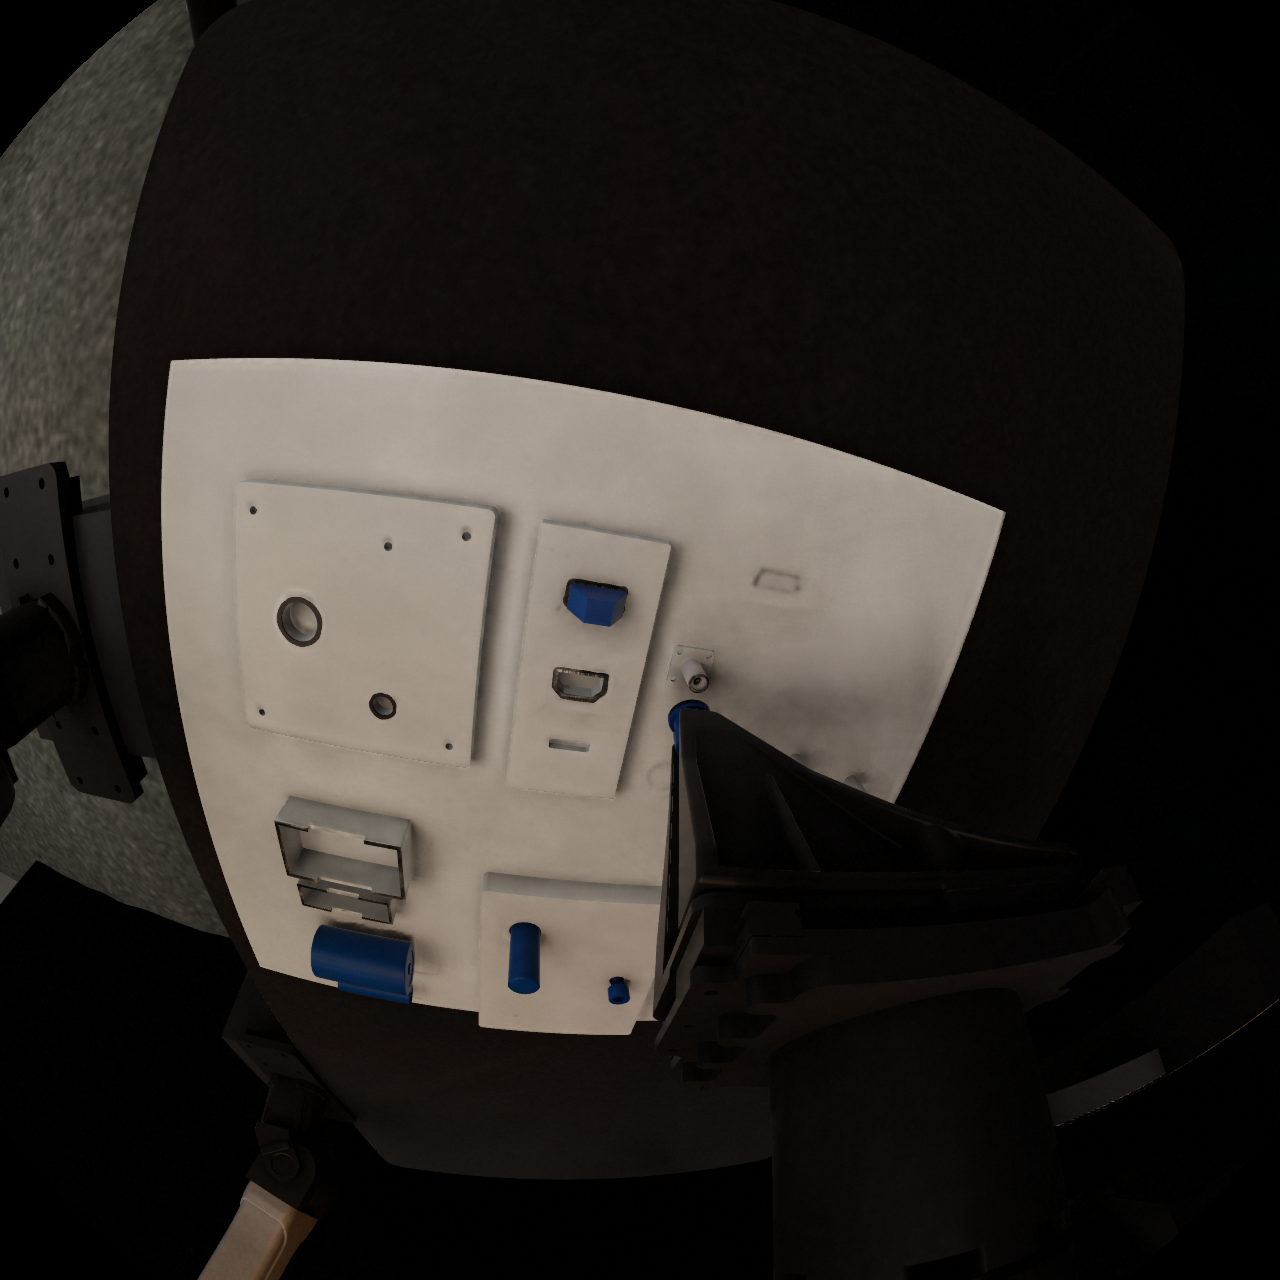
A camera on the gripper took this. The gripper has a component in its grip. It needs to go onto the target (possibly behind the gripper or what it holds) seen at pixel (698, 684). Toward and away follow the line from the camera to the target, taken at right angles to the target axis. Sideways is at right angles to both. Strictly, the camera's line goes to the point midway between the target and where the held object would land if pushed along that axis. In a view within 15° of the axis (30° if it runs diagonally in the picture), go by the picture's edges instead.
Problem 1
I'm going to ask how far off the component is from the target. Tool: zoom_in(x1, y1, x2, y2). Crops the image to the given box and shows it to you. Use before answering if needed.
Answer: zoom_in(580, 630, 710, 760)
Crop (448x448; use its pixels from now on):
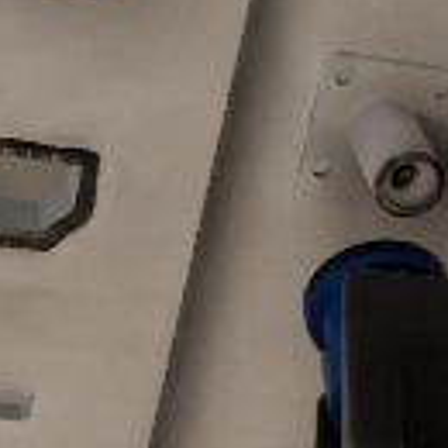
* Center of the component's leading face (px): [376, 294]
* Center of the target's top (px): [410, 186]
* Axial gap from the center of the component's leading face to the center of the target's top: 3.42 cm
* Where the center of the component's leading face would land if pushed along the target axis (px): [314, 143]
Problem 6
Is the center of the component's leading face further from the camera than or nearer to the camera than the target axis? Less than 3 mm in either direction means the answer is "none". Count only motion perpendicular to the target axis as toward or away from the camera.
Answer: Nearer
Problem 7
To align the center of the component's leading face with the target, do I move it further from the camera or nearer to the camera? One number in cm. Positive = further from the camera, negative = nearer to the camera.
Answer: 1.00
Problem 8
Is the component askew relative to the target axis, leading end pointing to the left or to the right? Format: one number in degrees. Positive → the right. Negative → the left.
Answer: 6
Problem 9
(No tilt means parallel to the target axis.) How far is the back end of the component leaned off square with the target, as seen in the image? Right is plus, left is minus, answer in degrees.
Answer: -6°
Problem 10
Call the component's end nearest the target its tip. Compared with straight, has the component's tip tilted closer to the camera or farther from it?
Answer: Closer to the camera.
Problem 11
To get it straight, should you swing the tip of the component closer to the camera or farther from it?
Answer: farther
